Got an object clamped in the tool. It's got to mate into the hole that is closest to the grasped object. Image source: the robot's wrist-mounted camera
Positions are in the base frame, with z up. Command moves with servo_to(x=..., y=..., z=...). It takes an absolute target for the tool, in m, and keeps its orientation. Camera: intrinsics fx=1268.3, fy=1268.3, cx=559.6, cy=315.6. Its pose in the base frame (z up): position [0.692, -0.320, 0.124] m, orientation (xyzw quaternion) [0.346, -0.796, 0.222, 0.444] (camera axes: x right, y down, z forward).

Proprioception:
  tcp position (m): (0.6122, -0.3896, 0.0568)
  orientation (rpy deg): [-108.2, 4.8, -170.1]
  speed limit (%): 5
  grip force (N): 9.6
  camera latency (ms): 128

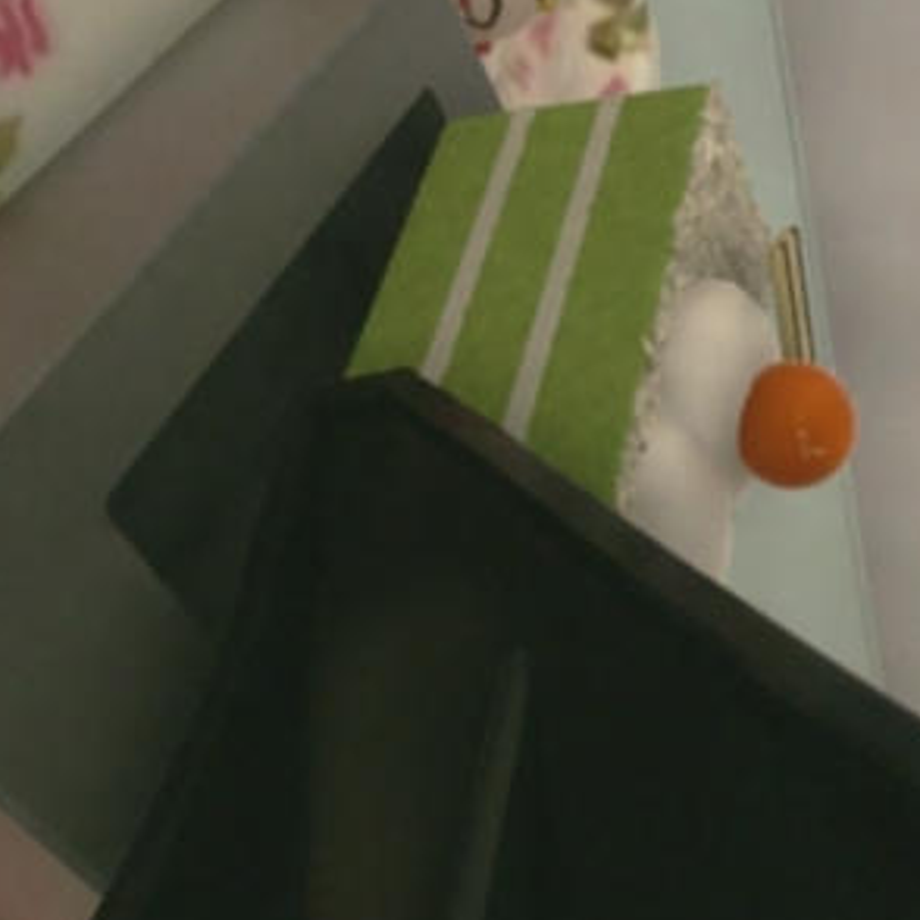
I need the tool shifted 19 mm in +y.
servo_to(x=0.6122, y=-0.3706, z=0.0568)
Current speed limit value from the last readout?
5%
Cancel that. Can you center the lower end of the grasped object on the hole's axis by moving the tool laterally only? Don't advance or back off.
servo_to(x=0.6172, y=-0.3914, z=0.0568)
